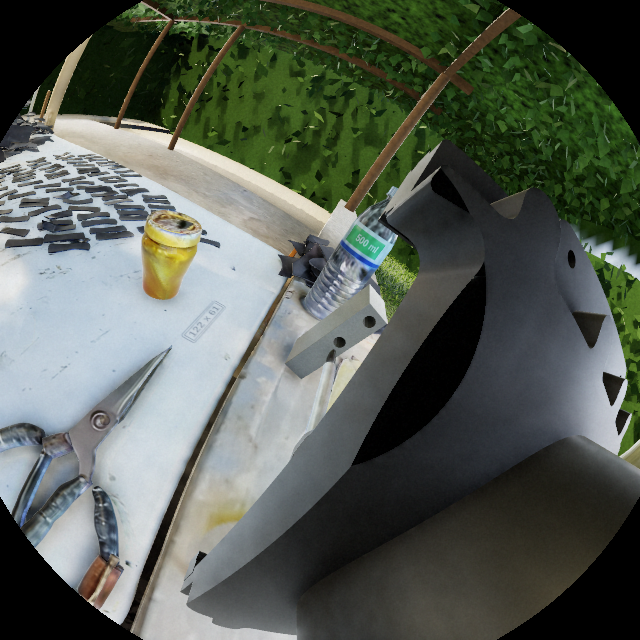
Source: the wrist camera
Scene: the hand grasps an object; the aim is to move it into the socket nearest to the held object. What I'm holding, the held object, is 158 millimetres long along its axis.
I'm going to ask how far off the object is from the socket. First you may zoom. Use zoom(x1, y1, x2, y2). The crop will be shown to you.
zoom(300, 280, 400, 380)
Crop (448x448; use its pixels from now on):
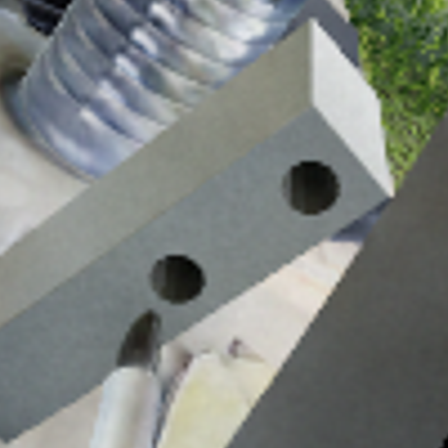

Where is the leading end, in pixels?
(150, 317)

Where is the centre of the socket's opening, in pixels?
(176, 279)

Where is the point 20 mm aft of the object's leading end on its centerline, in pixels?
(134, 380)

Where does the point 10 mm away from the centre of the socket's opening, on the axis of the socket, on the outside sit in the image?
(170, 307)

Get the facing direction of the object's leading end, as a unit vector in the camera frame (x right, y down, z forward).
[0.18, -0.44, 0.88]

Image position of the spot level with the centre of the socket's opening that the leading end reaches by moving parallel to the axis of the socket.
(160, 275)

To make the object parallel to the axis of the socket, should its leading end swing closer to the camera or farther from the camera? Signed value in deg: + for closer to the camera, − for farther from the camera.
1

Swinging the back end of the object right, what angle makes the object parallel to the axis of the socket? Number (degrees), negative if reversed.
0

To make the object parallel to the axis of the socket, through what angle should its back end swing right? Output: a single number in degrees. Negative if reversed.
0
